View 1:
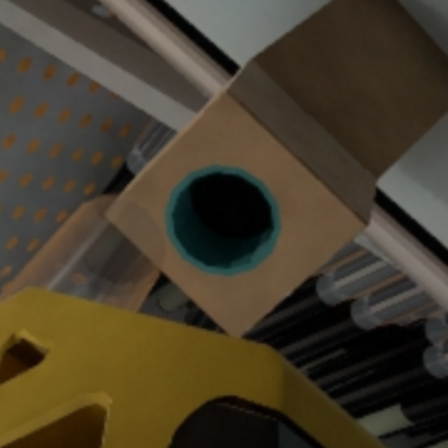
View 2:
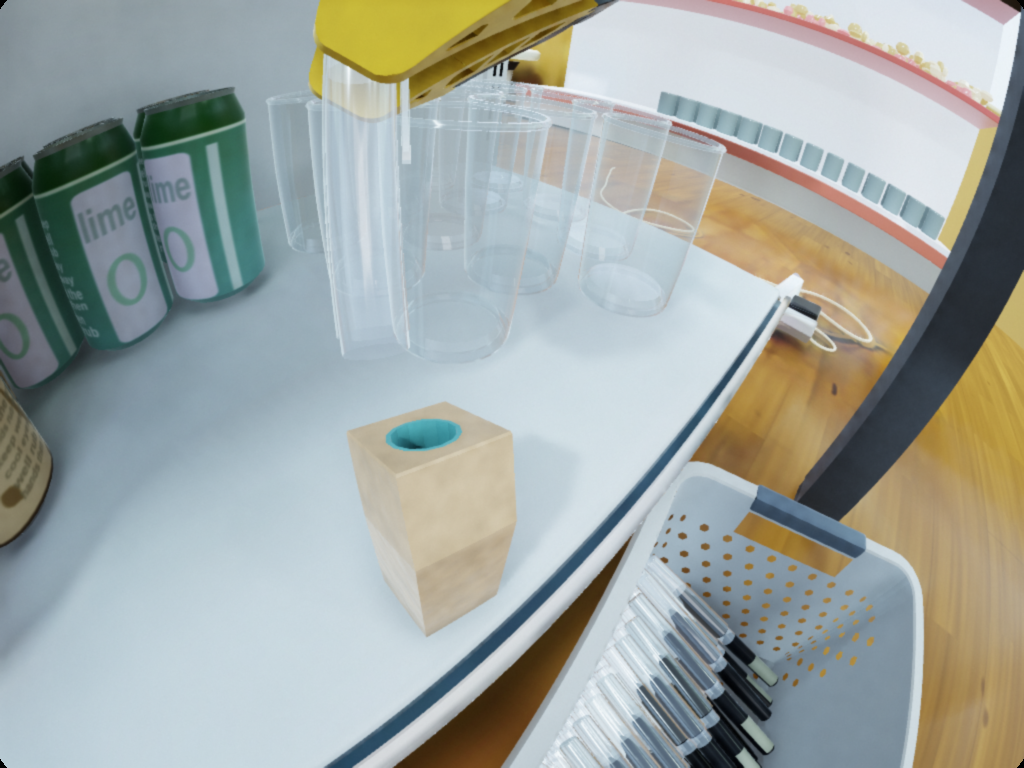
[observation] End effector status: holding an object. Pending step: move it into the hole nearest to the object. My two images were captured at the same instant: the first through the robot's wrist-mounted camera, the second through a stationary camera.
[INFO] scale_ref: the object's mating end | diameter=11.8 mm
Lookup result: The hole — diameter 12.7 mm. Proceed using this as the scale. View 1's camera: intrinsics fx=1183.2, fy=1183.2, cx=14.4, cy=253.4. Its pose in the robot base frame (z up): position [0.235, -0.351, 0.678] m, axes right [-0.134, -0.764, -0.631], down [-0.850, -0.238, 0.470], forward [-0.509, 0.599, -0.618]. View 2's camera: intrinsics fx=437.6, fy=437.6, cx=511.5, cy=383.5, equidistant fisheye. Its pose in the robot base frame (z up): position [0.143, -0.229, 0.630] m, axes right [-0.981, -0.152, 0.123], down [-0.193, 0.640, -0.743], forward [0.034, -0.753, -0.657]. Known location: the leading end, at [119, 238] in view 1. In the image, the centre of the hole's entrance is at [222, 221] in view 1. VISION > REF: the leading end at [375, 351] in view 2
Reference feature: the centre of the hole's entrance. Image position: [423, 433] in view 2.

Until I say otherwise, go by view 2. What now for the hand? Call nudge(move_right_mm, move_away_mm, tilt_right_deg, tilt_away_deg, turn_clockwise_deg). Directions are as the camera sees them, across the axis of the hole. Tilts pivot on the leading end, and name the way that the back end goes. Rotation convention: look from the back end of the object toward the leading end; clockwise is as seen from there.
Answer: nudge(6.3, 6.7, 0, 0, 0)
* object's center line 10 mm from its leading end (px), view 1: [97, 268]
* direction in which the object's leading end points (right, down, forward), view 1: [0.32, -0.33, 0.89]
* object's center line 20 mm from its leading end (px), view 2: [363, 223]
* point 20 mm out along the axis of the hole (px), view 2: [411, 327]
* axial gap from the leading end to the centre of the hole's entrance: 18.0 mm
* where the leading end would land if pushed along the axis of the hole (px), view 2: [391, 454]
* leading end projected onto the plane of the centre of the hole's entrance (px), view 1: [154, 193]
